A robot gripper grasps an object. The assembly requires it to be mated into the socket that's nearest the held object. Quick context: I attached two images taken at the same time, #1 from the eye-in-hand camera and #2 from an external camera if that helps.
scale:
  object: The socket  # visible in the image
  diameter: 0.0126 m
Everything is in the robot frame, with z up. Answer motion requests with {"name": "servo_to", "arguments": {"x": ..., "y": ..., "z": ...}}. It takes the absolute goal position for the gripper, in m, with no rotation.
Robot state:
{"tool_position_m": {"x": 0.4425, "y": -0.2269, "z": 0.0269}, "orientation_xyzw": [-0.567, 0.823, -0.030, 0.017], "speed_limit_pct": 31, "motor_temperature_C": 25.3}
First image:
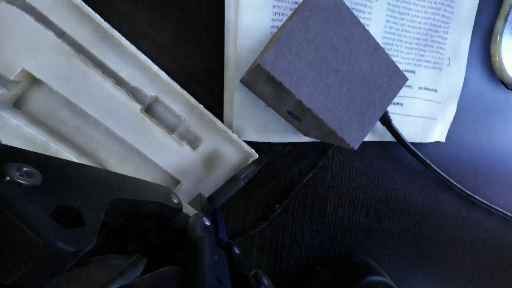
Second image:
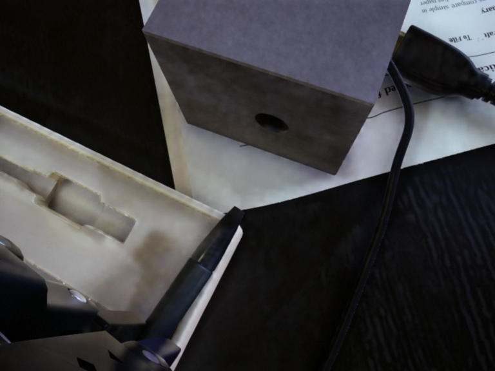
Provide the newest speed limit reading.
31%
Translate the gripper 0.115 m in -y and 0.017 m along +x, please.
{"name": "servo_to", "arguments": {"x": 0.4595, "y": -0.3419, "z": 0.0269}}
